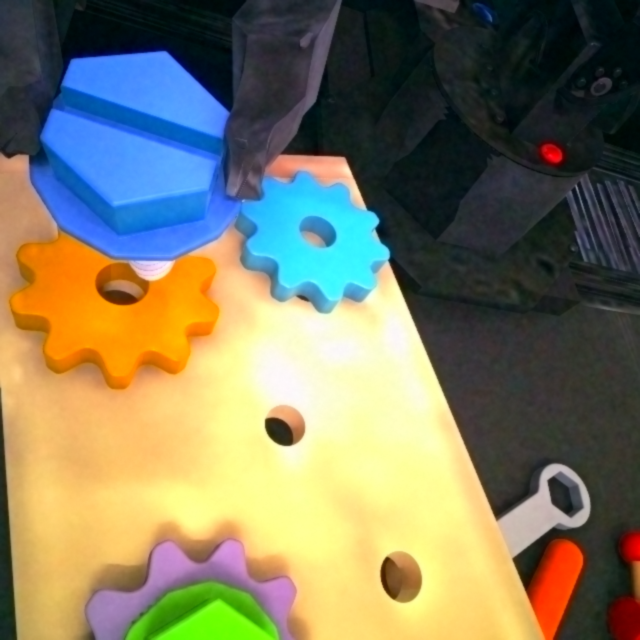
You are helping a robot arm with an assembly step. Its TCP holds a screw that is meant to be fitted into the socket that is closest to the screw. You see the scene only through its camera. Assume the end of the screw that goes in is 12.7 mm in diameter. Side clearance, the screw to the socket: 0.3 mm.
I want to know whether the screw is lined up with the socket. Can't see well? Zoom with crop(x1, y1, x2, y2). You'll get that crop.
crop(30, 100, 340, 410)
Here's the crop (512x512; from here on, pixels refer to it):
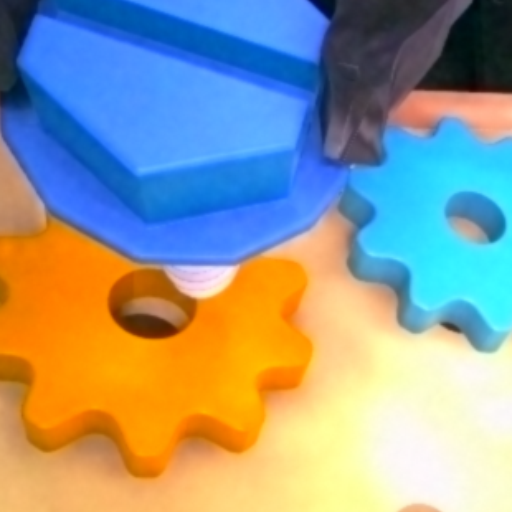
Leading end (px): (202, 265)
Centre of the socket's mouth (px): (153, 302)
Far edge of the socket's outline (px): (157, 268)
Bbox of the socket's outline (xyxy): [107, 267, 196, 338]
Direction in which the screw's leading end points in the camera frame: [-0.27, 0.22, 0.94]

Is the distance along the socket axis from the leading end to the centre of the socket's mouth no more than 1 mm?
No
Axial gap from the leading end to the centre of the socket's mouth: 1.27 cm
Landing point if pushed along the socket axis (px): (195, 309)
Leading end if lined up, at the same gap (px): (156, 258)

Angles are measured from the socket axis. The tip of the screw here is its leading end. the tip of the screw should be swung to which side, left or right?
left

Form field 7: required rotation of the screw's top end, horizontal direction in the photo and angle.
Right, 5.0°

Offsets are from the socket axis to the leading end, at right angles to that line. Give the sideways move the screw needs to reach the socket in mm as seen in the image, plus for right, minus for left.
-6.7 mm

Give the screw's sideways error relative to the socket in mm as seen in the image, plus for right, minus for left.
+6.7 mm

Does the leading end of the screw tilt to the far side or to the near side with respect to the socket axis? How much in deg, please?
Far side, 15.7°

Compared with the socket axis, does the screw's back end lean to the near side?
Yes
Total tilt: 16.4°
